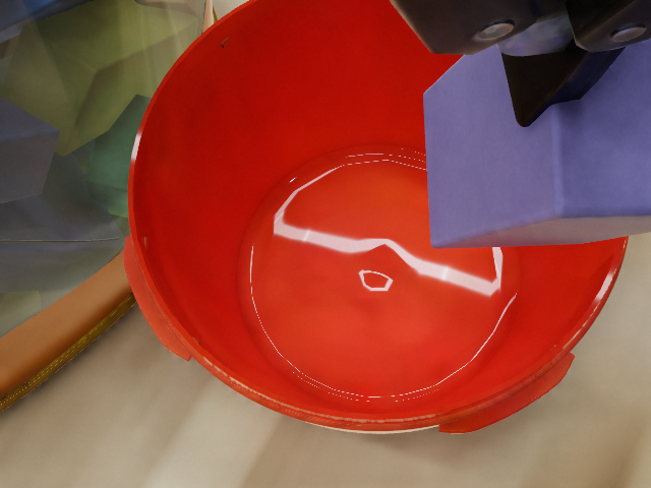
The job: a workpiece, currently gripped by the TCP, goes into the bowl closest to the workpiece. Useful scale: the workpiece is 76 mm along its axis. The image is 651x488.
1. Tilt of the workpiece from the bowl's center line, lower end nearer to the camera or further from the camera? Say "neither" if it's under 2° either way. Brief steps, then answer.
Lower end at (503, 168)
50 mm back along its center line: (593, 132)
If it were straight, that would be at (533, 47)
The difference has a component of 68.4 px nearer to the camera
At about 4.69 px/mm, that's 68.4 / 4.69 = 14.6 mm
Its top leans asin(14.6 / 50) = 17° that way, so its lower end points further from the camera
Answer: further
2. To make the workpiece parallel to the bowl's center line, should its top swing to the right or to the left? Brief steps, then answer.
Lower end at (503, 168)
50 mm back along its center line: (593, 132)
If it were straight, that would be at (533, 47)
The difference has a component of 67.5 px to the right
At about 5.55 px/mm, that's 67.5 / 5.55 = 12.2 mm
Its top leans asin(12.2 / 50) = 14° that way, so its lower end points to the left
Answer: left
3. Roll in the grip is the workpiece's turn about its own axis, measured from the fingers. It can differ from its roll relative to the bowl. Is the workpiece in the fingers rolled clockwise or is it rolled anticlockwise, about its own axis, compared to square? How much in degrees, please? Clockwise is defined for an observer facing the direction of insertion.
clockwise, 7°
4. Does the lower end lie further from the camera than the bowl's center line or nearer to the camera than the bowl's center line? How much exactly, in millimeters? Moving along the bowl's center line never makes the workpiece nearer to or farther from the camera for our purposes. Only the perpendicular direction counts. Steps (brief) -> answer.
Lower end at (503, 168), bowl at (375, 170)
Gap along the axis ≈ 31.8 mm
Pushed straight in, it lands at (489, 222)
Its miss has a component of 40.5 px nearer to the camera
Scale that way ≈ 3.38 px/mm
Offset = 40.5 / 3.38 = 12.0 mm
Answer: nearer, 12.0 mm
